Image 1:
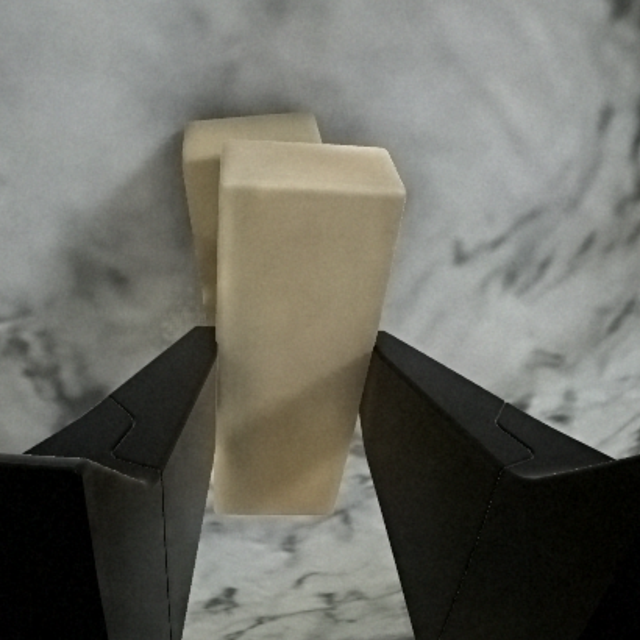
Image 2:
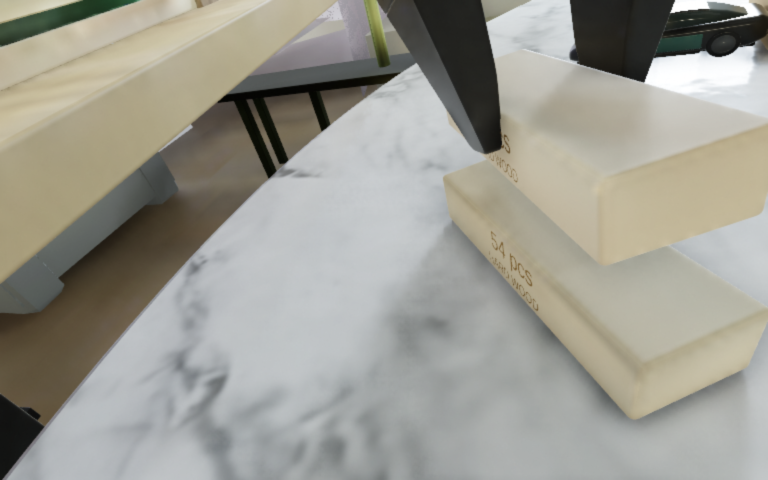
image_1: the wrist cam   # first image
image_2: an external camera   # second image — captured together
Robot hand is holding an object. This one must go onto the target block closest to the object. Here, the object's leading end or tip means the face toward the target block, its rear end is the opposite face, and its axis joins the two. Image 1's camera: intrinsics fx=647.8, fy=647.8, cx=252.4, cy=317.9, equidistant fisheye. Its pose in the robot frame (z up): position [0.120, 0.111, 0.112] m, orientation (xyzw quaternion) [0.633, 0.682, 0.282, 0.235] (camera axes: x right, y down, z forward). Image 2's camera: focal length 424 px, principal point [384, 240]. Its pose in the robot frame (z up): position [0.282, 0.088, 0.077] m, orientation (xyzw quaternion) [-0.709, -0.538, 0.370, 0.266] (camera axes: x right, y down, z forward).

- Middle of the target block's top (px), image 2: [558, 220]
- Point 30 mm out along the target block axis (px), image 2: [558, 88]
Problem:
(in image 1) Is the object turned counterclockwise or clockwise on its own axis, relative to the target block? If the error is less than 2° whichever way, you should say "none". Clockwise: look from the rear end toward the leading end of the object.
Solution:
Clockwise
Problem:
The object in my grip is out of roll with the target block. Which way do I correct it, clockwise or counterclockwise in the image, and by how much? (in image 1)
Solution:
Counterclockwise, by 7.1°.
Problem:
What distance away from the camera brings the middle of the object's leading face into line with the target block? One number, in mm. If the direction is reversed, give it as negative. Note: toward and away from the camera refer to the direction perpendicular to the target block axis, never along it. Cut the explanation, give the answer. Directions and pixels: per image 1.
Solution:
7
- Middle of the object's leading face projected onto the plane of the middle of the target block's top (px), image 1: [281, 289]
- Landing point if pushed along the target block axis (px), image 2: [553, 202]
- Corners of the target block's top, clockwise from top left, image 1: [179, 158], [326, 146], [325, 423], [224, 431]
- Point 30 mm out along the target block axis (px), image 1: [275, 435]
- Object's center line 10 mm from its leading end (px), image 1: [289, 372]
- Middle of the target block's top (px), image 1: [266, 315]
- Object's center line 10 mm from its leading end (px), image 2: [550, 111]
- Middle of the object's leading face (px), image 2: [552, 155]
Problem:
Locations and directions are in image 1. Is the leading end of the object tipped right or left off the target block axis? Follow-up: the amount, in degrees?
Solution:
Right, 0.8°
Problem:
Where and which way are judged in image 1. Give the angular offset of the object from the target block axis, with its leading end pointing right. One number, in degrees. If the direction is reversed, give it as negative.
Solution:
0.8
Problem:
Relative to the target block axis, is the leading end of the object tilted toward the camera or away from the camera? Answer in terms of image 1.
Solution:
Away
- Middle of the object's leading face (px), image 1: [286, 333]
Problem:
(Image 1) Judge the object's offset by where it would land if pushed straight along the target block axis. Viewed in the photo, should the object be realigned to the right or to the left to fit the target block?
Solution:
Left
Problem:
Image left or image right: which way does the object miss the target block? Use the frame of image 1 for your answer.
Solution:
Image right
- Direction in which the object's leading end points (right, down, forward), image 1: [-0.02, -0.63, 0.77]
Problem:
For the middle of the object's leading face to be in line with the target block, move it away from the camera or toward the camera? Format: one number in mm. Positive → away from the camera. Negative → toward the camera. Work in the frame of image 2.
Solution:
-7
